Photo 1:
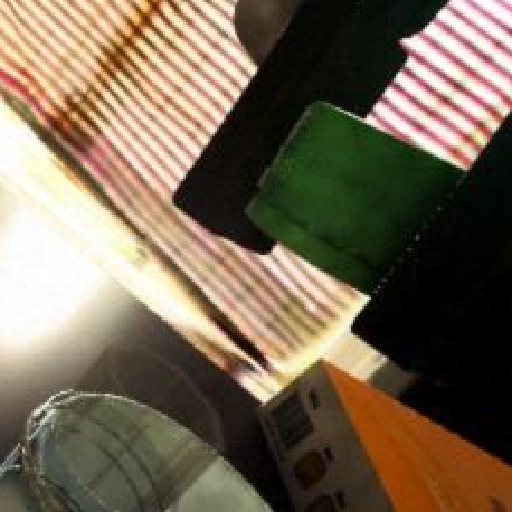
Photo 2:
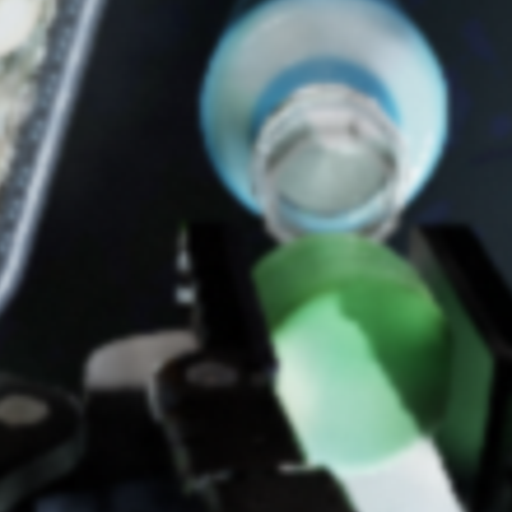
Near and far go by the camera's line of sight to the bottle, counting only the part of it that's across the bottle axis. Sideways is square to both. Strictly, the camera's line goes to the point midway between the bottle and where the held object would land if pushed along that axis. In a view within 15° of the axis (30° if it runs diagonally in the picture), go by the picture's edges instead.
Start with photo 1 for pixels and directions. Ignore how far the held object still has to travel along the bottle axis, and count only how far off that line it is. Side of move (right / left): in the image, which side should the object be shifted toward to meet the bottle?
Left

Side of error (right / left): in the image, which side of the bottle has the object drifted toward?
Right

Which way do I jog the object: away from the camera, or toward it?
toward

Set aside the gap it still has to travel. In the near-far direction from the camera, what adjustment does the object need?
Move it nearer the camera.

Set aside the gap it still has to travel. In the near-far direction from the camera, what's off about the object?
It's too far from the camera.

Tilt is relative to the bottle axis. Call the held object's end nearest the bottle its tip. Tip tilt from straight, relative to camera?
4° toward the camera.

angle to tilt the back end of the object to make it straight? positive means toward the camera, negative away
+4°

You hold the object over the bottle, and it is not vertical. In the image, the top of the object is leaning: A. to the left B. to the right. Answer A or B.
A

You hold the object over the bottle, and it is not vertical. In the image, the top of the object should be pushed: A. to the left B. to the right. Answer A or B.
B

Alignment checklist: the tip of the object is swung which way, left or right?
right
